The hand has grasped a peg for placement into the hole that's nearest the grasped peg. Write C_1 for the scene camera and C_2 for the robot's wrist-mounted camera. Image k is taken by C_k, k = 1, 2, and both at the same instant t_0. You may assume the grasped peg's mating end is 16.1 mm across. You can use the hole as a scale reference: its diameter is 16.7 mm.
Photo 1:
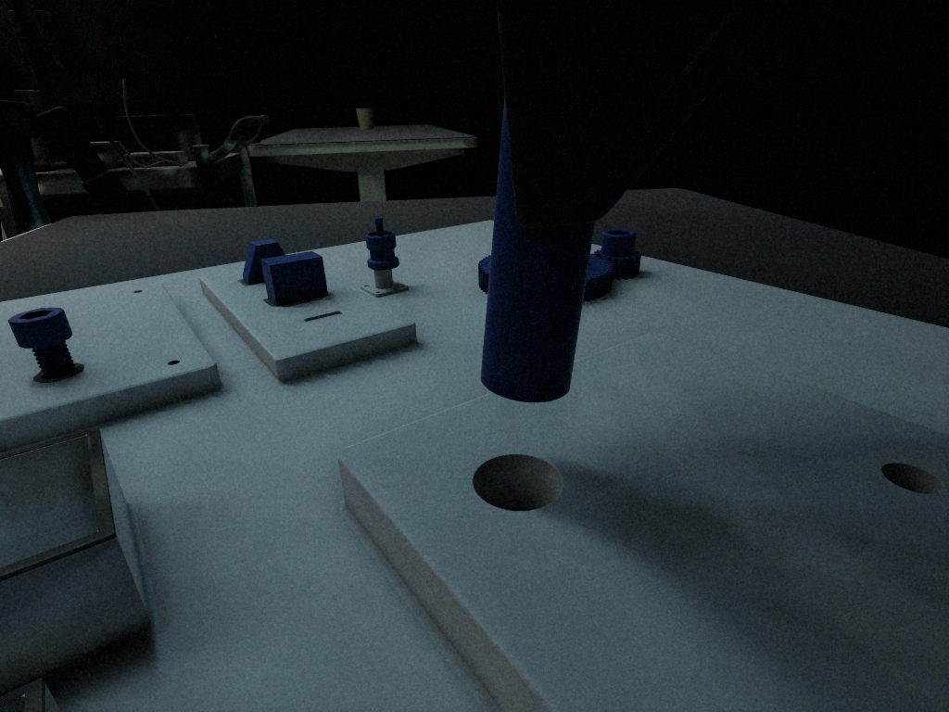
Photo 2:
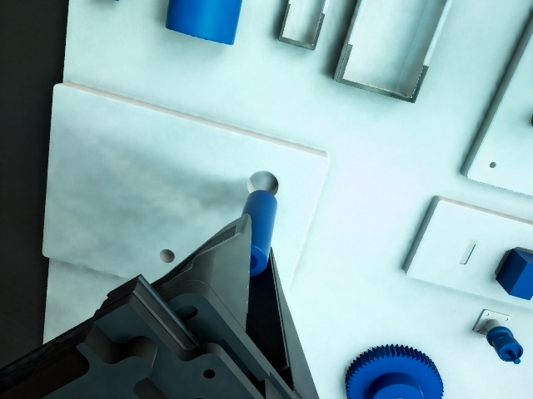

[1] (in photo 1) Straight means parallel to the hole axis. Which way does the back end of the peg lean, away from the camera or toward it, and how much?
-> Away from the camera, 4 degrees.
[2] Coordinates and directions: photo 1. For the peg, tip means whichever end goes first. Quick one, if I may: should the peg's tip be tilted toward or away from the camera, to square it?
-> Away
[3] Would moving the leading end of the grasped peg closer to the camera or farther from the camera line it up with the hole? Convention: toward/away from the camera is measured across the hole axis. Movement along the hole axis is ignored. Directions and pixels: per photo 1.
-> closer
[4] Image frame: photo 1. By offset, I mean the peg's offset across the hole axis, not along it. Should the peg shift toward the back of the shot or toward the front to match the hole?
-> Toward the front
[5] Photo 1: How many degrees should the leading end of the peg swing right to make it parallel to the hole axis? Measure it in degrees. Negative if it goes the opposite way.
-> 5
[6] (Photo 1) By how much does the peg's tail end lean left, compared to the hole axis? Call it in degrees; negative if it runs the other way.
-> -5
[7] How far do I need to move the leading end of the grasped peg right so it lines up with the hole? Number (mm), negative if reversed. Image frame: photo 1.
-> -1.0
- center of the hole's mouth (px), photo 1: (517, 480)
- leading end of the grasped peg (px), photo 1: (524, 384)
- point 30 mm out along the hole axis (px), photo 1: (519, 333)
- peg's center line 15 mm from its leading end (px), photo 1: (534, 303)
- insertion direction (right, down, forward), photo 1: [0.02, 0.91, 0.42]
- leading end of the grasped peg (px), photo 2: (261, 203)
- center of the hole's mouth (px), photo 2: (262, 185)
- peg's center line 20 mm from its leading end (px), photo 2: (256, 223)
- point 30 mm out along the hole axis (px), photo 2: (257, 205)
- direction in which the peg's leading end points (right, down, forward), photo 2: [0.11, -0.45, 0.89]
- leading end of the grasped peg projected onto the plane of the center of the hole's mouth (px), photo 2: (264, 191)
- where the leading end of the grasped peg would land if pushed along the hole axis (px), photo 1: (523, 469)
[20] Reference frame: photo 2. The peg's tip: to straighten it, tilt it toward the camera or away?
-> Away, by 7°.
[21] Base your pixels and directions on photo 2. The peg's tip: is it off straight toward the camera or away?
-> Toward, by 7°.
